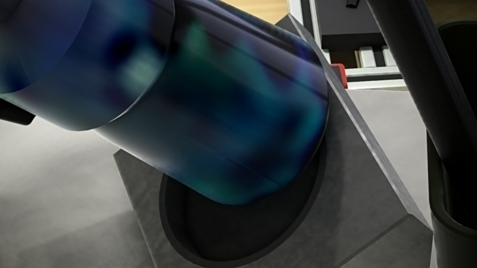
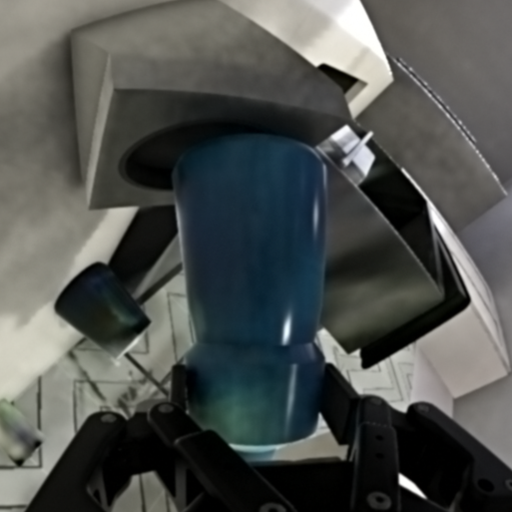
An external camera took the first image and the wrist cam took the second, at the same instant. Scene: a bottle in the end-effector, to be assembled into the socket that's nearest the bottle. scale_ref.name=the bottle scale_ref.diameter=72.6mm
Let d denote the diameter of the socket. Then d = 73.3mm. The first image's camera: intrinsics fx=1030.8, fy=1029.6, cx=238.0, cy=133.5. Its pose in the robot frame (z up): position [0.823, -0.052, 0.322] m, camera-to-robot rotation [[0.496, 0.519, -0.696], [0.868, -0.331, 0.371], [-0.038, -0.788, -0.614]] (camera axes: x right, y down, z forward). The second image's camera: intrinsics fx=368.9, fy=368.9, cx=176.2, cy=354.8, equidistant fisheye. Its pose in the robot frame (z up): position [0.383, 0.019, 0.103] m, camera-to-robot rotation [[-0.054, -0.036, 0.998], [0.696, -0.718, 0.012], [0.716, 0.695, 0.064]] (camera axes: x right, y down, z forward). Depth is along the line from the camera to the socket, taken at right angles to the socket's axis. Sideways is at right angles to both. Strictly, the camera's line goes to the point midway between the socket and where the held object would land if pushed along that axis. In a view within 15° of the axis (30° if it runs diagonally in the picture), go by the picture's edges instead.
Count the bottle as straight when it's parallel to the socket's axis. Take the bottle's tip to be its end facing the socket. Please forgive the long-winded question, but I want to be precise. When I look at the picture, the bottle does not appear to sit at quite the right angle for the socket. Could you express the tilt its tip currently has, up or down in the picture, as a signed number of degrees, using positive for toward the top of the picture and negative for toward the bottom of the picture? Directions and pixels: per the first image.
+8°
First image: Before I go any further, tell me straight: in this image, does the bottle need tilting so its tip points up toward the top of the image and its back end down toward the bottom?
No
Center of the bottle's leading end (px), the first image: (257, 119)
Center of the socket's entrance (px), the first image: (239, 174)
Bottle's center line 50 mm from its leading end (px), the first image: (176, 78)
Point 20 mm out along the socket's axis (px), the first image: (210, 154)
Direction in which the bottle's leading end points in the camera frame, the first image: [0.60, 0.29, 0.75]
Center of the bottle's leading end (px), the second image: (249, 165)
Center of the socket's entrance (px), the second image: (201, 161)
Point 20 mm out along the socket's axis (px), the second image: (208, 198)
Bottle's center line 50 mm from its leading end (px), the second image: (254, 267)
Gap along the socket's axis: 7 mm
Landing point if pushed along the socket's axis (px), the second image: (246, 153)
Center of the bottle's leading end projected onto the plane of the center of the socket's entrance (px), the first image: (266, 126)
